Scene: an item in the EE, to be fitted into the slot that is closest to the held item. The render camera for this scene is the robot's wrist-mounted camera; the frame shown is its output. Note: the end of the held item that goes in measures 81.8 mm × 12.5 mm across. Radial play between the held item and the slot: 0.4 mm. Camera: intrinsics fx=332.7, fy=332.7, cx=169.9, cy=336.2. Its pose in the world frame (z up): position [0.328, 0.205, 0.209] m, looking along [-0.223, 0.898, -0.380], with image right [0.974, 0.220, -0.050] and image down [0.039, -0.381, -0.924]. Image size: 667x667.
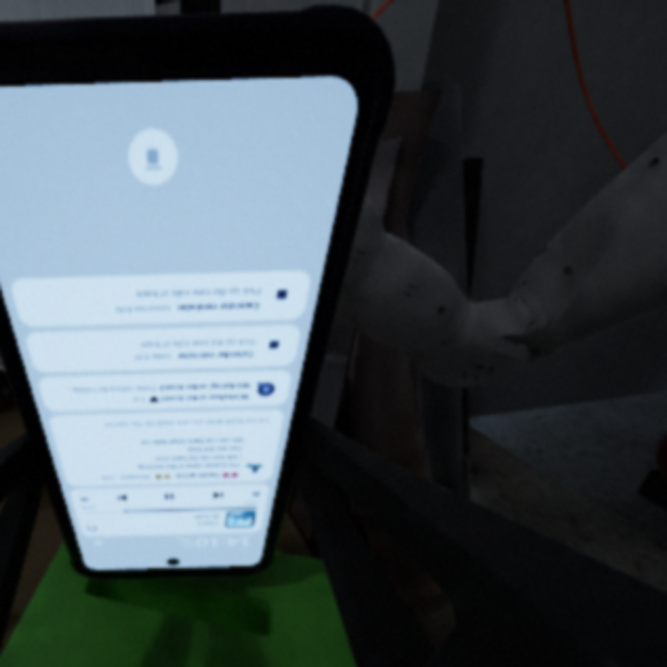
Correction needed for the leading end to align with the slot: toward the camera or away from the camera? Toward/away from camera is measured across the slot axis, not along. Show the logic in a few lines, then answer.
Leading end at (173, 565), slot at (174, 597)
Gap along the axis ≈ 18.8 mm
Pushed straight in, it lands at (175, 593)
Its miss has a component of 4.1 px away from the camera
Scale that way ≈ 2.46 px/mm
Offset = 4.1 / 2.46 = 1.7 mm
So: toward
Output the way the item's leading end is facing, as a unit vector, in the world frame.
[-0.05, 0.13, -0.99]
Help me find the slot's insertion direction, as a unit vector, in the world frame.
[0.00, 0.00, -1.00]
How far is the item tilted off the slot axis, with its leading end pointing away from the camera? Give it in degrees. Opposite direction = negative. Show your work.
Leading end at (173, 565)
50 mm back along its center line: (170, 492)
If it were straight, that would be at (167, 475)
The difference has a component of 15.6 px toward the camera
At about 2.19 px/mm, that's 15.6 / 2.19 = 7.1 mm
Its top leans asin(7.1 / 50) = 8° that way, so its leading end points away from the camera
So: 8
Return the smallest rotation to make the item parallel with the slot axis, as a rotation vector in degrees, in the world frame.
[-8, -3, 0]
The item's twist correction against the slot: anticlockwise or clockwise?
The twist correction is clockwise.
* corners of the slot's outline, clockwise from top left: (95, 564), (271, 600), (272, 637), (82, 593)
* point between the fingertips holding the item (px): (168, 434)
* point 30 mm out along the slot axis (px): (171, 551)
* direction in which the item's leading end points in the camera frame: [0.03, 0.86, 0.51]
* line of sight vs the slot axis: 30°
